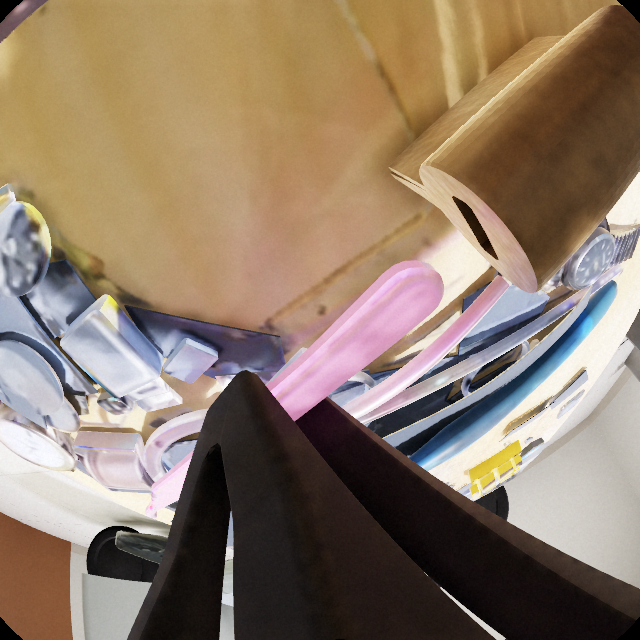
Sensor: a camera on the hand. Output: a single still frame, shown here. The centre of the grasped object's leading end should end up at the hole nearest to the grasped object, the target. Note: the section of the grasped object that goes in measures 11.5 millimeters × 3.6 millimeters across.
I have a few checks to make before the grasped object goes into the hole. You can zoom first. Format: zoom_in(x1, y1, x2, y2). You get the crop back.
zoom_in(280, 150, 600, 470)
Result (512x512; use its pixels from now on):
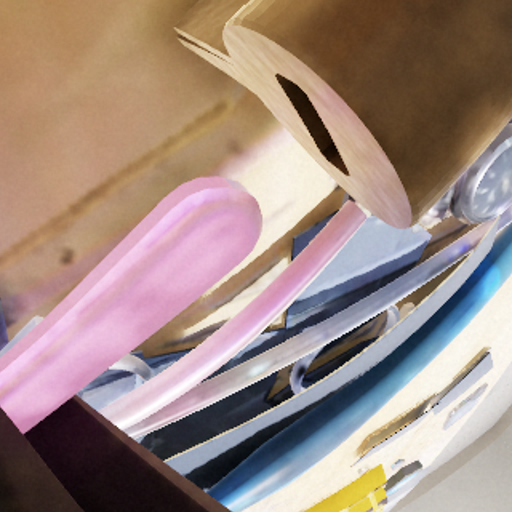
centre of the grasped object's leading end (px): [252, 194]
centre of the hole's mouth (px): [316, 128]
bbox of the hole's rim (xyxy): [275, 72, 350, 176]
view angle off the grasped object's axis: 88 degrees
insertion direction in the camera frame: [0.67, -0.65, -0.35]
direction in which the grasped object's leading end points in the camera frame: [0.68, -0.64, -0.36]
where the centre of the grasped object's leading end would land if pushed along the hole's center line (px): [313, 135]
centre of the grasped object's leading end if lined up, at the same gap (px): [251, 190]
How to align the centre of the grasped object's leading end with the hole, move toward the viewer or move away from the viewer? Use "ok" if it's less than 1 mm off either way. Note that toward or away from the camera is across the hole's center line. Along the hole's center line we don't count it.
toward
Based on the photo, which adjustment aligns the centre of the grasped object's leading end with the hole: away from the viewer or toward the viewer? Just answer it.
toward
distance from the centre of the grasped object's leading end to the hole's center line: 3 mm
